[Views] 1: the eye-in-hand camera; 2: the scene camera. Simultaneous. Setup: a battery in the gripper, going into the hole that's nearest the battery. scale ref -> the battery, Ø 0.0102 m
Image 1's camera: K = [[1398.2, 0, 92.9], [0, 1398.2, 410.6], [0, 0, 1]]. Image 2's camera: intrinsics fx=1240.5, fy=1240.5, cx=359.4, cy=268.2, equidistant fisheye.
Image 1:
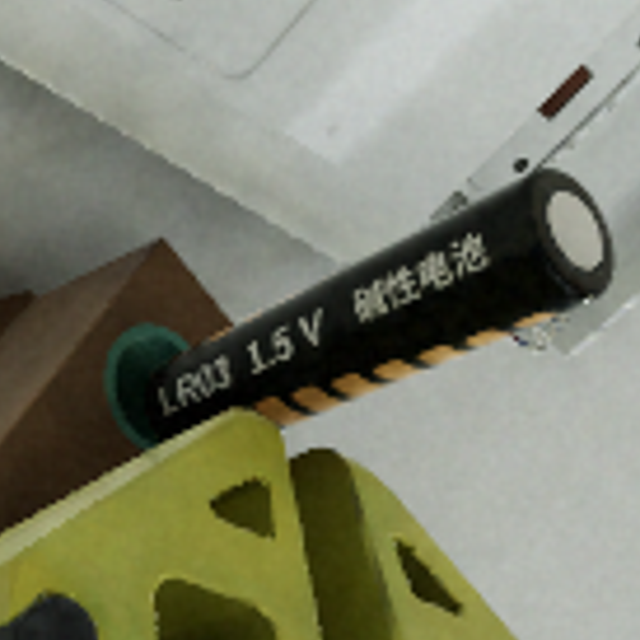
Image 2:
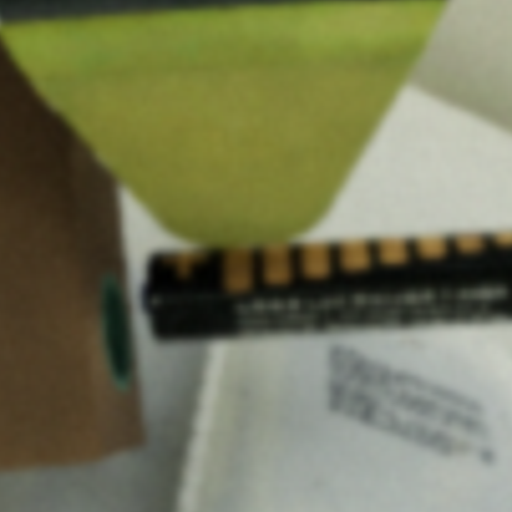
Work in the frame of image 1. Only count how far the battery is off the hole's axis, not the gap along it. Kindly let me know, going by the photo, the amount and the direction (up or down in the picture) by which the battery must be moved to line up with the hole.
Up, 2.8 mm
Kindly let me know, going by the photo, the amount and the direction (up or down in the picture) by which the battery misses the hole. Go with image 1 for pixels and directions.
Down, 2.8 mm
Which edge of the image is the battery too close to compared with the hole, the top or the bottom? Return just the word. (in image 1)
bottom
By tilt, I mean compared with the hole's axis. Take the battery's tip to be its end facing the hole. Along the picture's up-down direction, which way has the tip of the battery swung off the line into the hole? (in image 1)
Downward
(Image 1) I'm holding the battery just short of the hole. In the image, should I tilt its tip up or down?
Up
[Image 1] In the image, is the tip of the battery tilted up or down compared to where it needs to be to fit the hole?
down
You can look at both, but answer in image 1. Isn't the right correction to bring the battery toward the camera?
No
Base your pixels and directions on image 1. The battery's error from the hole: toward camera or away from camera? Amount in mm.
Toward camera, 2.2 mm.
